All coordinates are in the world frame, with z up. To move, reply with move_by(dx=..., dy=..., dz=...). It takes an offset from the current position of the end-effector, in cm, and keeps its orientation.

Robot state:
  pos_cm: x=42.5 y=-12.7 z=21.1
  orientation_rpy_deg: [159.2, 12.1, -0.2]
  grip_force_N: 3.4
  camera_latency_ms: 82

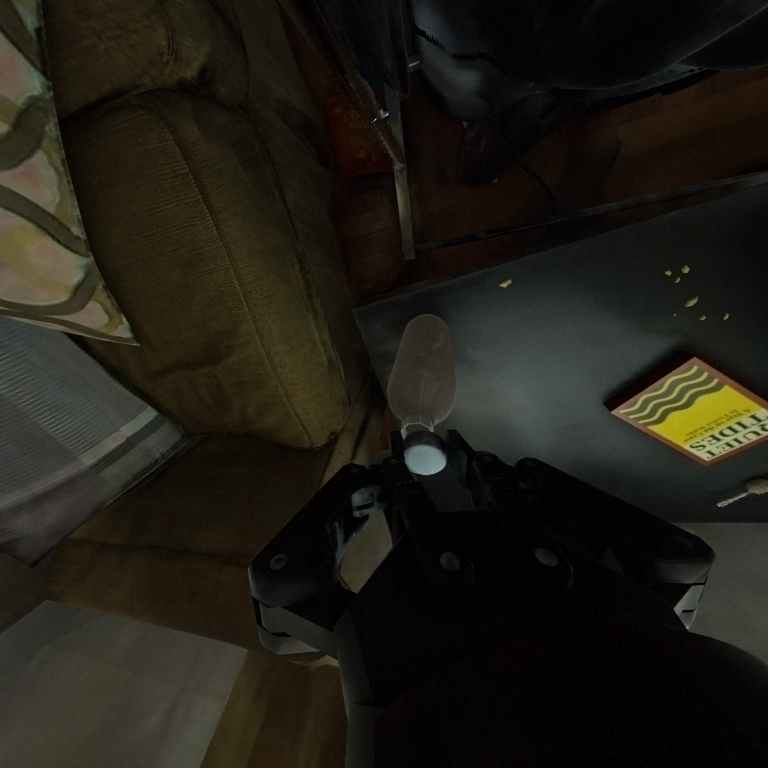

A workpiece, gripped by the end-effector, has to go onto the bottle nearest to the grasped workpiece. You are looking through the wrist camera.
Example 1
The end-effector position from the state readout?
x=42.5 y=-12.7 z=21.1

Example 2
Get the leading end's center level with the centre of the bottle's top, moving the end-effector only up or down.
move_by(dx=0.0, dy=0.0, dz=-1.2)
